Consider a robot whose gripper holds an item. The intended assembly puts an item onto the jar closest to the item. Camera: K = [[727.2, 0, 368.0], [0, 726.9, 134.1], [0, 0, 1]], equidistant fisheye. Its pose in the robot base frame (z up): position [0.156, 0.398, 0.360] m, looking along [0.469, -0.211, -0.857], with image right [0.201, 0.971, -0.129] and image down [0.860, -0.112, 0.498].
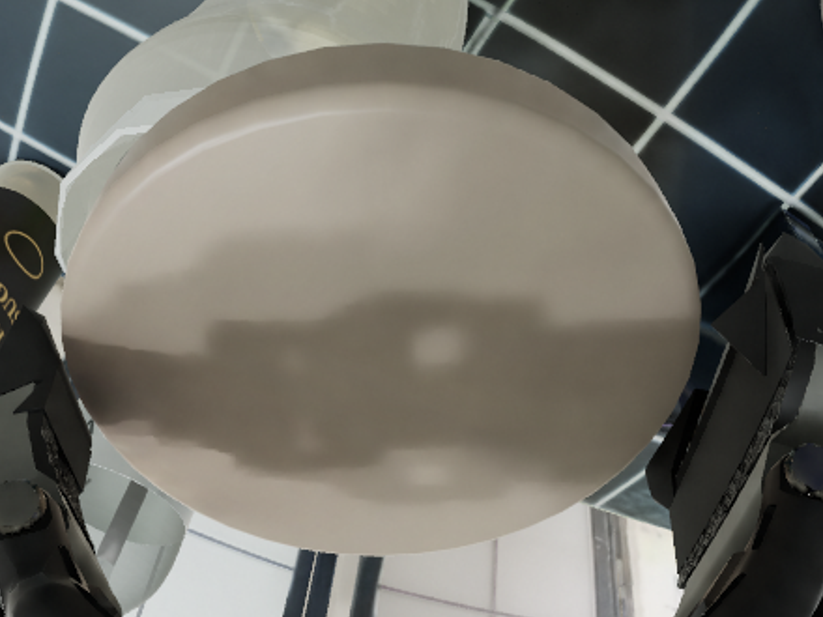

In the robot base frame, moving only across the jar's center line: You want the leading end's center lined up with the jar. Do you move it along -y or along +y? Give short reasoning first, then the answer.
Move right ≈ -30.3 mm, along [0.46, 0.89, 0.00]
Move to the far side ≈ 15.0 mm, along [0.89, -0.46, 0.00]
y: -30.3 × 0.89 + 15.0 × -0.46 = -33.9 mm
So: -y

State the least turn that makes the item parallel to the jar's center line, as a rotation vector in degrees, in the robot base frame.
[8, 2, 0]

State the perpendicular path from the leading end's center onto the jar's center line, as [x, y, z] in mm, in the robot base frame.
[-0.4, -33.8, 0.0]

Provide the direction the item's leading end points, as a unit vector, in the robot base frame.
[0.03, -0.13, -0.99]

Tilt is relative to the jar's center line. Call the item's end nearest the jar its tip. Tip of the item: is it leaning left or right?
Left.

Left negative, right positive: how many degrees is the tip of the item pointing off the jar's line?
-6°

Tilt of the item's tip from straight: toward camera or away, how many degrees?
Away, 5°

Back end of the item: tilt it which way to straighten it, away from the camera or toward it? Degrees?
Away from the camera, 5°

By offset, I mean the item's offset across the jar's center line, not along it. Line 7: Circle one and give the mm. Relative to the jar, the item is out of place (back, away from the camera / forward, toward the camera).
Forward, toward the camera, 15.0 mm
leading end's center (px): (380, 324)
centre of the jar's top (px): (225, 287)
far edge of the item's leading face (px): (315, 488)
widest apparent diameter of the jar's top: 377 px
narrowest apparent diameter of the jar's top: 265 px
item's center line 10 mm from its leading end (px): (381, 364)
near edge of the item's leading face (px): (481, 52)
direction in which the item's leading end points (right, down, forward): [0.01, -0.45, 0.89]
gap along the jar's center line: 12.3 mm
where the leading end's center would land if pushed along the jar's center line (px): (388, 279)
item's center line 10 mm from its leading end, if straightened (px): (373, 366)
